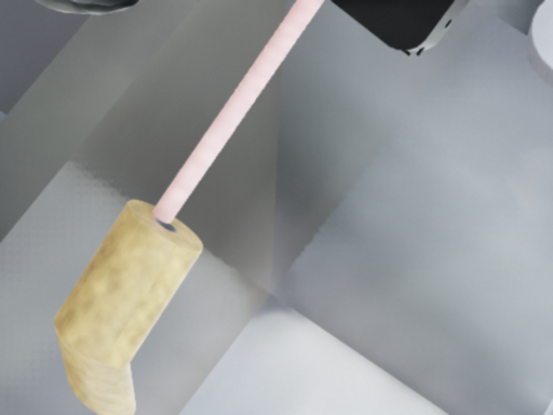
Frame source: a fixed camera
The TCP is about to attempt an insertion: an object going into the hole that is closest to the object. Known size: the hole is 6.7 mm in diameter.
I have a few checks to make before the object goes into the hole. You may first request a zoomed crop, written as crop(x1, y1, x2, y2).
crop(110, 140, 230, 260)
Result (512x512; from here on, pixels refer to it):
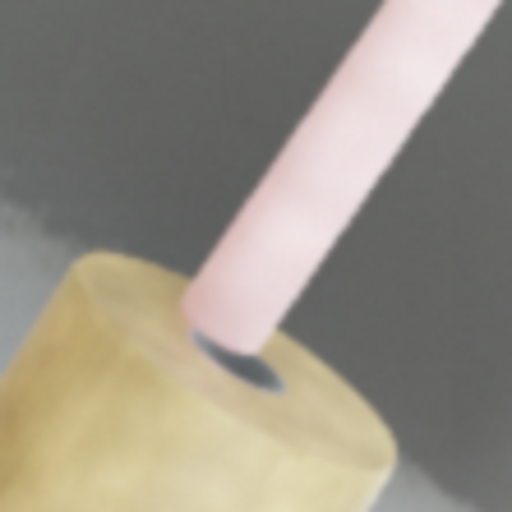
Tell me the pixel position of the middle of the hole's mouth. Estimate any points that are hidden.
(237, 360)
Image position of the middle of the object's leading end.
(219, 325)
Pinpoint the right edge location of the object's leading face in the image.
(258, 352)
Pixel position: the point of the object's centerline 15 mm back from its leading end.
(345, 142)
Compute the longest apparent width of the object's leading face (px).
92
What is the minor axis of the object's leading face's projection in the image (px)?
32
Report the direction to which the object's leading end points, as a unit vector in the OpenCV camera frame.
[-0.55, 0.77, 0.31]
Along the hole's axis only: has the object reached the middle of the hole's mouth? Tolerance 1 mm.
Yes
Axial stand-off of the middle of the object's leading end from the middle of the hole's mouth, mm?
1 mm
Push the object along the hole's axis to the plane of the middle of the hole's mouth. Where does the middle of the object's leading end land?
(214, 333)
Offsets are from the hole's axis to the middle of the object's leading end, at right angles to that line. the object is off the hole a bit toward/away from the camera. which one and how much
away, 2 mm
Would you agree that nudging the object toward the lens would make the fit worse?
No
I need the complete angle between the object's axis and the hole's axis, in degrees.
6
